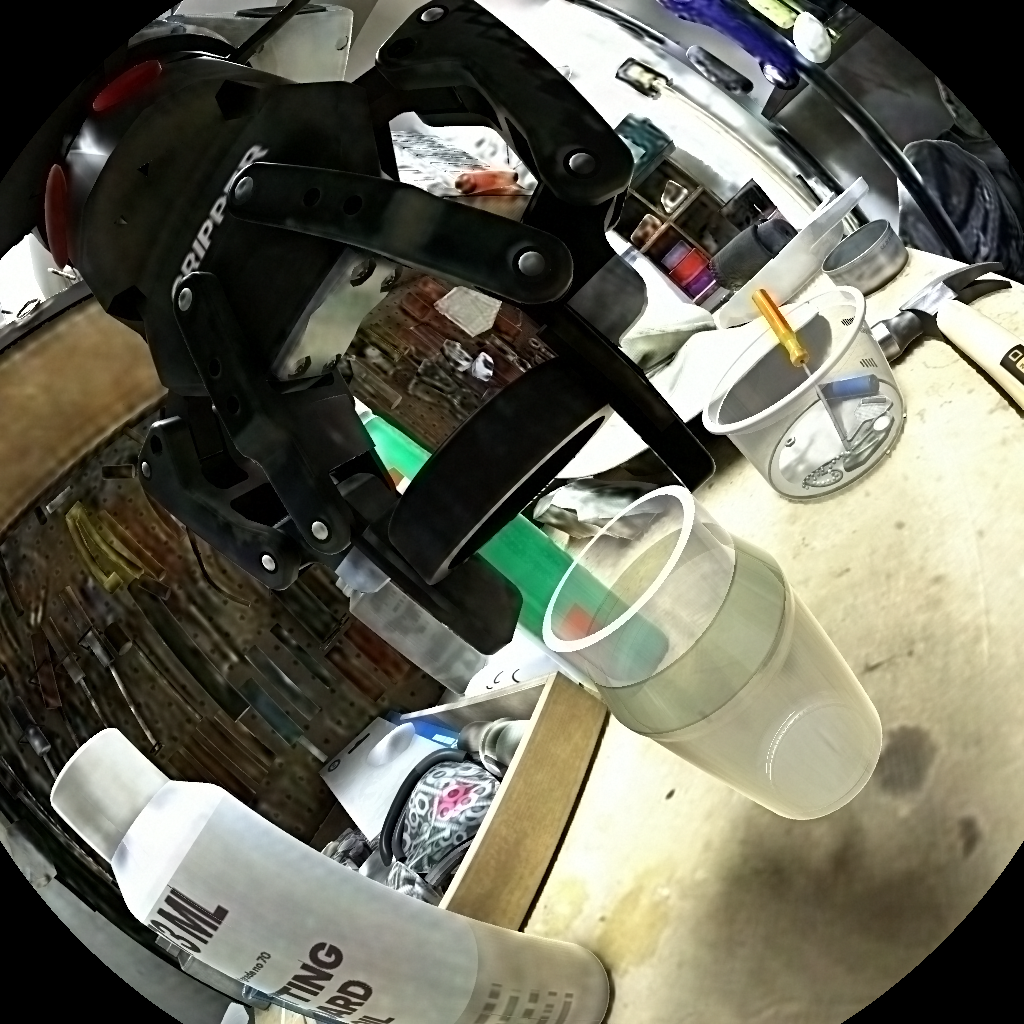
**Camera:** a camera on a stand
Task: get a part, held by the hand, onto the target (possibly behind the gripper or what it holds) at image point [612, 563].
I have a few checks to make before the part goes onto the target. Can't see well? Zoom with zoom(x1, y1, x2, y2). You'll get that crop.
zoom(420, 340, 850, 770)
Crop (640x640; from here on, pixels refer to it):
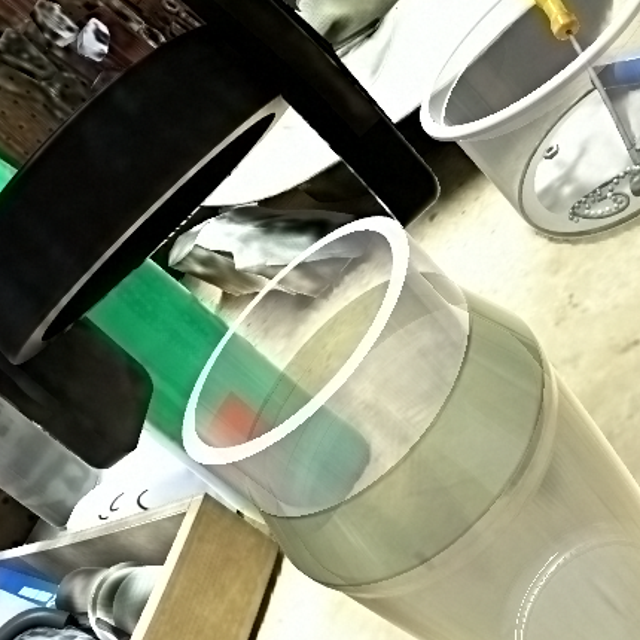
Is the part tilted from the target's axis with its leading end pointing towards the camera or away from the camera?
Towards
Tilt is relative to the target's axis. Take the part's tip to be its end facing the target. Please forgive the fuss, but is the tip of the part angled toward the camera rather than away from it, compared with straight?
Yes
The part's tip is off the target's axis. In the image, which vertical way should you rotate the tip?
Up
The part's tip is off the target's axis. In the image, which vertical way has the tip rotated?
Down
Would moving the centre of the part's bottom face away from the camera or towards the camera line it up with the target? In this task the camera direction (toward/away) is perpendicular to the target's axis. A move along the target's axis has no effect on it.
Towards
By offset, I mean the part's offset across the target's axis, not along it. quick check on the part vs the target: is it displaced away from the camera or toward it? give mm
away from the camera, 3 mm
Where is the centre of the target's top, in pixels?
[287, 333]
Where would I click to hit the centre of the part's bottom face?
[160, 229]
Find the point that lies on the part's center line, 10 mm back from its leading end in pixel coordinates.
[106, 174]
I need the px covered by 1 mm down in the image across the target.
7.7
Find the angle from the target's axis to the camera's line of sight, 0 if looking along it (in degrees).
68 degrees
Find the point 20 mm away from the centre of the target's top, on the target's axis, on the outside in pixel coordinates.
[172, 232]
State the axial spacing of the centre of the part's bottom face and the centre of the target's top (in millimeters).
21 mm
